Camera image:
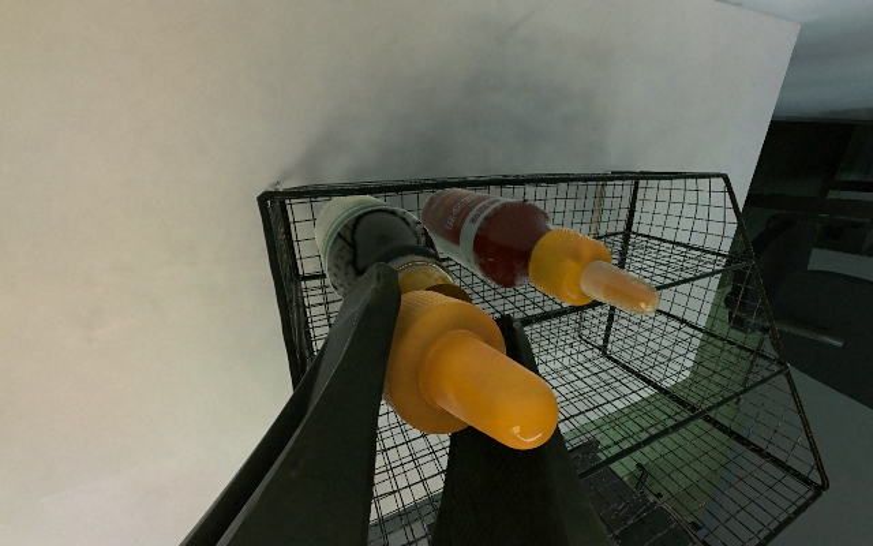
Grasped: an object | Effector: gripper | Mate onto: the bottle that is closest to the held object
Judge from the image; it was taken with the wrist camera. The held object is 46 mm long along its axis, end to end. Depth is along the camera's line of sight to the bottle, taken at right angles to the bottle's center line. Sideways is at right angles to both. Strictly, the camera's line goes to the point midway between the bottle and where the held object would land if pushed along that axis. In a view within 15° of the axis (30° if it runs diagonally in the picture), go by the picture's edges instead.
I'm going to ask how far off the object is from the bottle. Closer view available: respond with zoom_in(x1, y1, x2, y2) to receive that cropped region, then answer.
zoom_in(200, 66, 680, 546)
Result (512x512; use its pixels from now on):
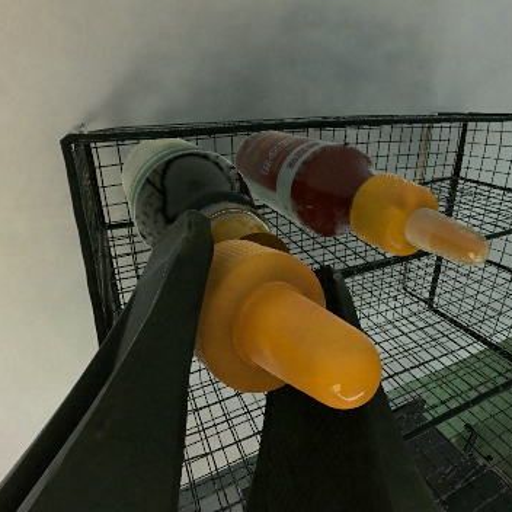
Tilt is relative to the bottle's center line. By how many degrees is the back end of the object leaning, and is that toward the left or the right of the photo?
10°, toward the right.
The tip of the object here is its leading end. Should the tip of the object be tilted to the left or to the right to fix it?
The tip should be tilted to the right.
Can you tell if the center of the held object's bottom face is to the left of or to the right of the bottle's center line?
left
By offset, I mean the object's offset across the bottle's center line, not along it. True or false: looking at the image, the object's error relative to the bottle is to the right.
False
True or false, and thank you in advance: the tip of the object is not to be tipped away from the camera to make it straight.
True
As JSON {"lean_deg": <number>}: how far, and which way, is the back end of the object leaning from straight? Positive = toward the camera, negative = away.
{"lean_deg": 12}
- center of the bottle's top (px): (253, 273)
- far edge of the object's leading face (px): (268, 340)
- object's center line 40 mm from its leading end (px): (333, 369)
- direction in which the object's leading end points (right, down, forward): [-0.43, -0.04, 0.90]
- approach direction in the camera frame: [-0.40, -0.31, 0.86]
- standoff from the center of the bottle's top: 9.5 mm
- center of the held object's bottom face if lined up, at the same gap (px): (268, 288)
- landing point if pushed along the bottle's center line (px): (221, 283)
